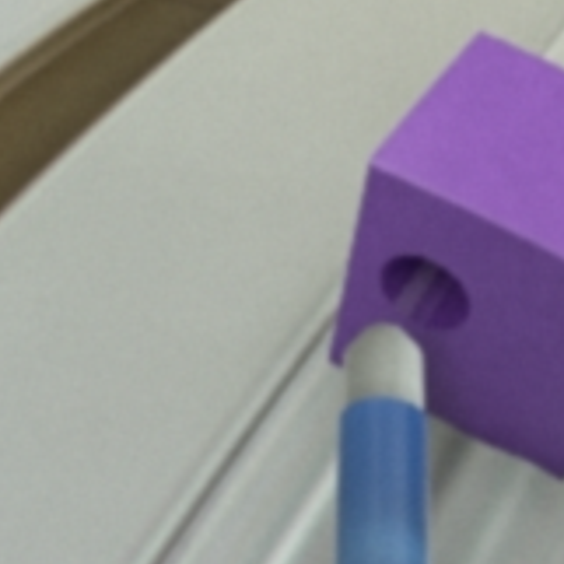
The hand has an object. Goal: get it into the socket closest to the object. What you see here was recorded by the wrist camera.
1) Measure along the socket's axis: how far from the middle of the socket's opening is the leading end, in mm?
12.5 mm
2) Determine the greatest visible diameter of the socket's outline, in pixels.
99 px
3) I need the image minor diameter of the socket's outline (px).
61 px
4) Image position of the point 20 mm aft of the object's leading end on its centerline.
(382, 483)
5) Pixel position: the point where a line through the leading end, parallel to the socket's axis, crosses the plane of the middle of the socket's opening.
(427, 270)
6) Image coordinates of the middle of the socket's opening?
(424, 293)
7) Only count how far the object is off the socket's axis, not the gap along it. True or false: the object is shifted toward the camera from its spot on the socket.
True
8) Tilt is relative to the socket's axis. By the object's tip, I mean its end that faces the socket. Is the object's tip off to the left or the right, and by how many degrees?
The left, 26°
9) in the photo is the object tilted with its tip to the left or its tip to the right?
left
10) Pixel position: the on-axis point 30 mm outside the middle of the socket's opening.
(311, 463)
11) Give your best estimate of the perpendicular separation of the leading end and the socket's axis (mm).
4.3 mm
